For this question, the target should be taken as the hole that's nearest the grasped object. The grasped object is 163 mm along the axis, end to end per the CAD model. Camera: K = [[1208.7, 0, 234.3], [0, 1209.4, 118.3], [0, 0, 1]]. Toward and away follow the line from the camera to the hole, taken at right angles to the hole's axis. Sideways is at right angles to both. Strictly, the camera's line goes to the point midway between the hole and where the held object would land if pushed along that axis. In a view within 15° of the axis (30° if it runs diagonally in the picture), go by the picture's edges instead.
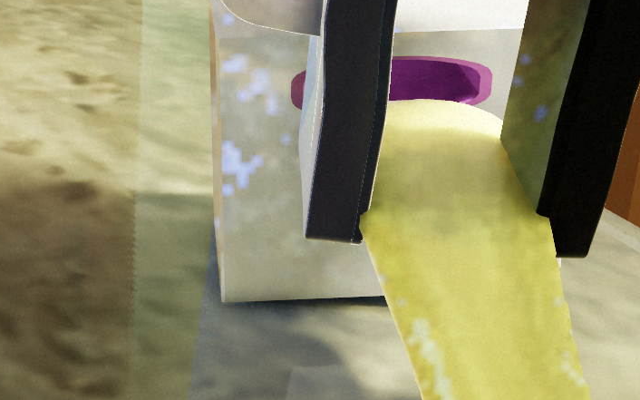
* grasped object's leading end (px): (413, 105)
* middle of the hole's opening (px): (391, 87)
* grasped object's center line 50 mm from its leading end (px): (483, 267)
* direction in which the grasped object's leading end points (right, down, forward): [-0.01, -0.34, 0.94]
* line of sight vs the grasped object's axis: 21.1 degrees
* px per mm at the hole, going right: 6.5
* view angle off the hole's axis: 22.4 degrees
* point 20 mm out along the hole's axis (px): (417, 135)
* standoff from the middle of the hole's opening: 17.2 mm
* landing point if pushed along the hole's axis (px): (391, 66)

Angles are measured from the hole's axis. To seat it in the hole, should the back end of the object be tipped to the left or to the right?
right

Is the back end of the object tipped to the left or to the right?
left

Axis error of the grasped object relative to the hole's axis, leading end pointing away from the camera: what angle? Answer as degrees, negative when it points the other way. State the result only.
2.6

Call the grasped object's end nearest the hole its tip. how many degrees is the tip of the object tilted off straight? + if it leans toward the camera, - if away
-2.6°

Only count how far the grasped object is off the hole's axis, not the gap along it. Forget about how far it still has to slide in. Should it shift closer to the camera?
No
